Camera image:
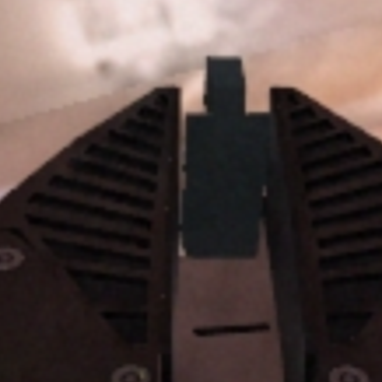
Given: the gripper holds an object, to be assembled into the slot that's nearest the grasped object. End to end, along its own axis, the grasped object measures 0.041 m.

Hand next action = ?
Tilt the object's back end 9.7 degrees to the left, pivoting on its leading end. Then slide it straight in.

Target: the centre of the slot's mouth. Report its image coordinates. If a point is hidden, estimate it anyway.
(231, 330)

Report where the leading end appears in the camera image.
(219, 259)

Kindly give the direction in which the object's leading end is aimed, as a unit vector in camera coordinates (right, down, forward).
[-0.02, 0.85, 0.52]

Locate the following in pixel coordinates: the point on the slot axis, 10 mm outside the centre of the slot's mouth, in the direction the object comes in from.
(224, 289)

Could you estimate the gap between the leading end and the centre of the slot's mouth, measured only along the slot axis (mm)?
17.0 mm

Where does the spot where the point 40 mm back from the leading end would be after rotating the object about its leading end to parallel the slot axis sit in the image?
(186, 68)

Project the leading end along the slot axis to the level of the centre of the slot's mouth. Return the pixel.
(232, 329)
